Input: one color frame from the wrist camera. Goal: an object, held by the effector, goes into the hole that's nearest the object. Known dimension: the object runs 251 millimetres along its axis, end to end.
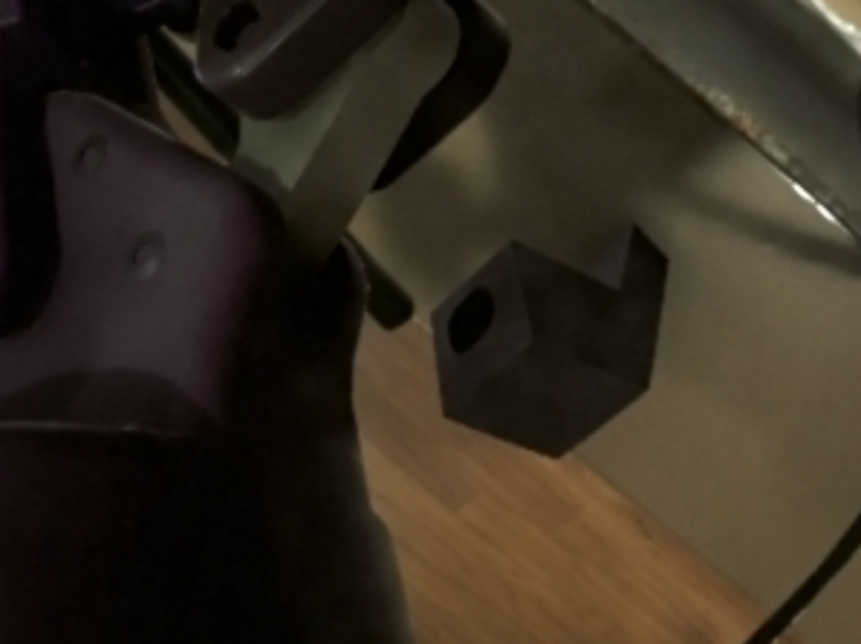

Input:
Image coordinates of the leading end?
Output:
(401, 317)
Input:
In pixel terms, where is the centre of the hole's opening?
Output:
(470, 319)
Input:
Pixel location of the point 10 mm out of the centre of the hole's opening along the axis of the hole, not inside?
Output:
(432, 302)
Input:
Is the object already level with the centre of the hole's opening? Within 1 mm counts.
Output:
no
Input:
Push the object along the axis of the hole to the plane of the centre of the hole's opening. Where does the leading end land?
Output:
(457, 342)
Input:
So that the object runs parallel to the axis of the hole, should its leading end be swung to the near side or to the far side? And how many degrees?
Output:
0 degrees
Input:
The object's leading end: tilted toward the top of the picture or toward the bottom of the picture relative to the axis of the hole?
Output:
down
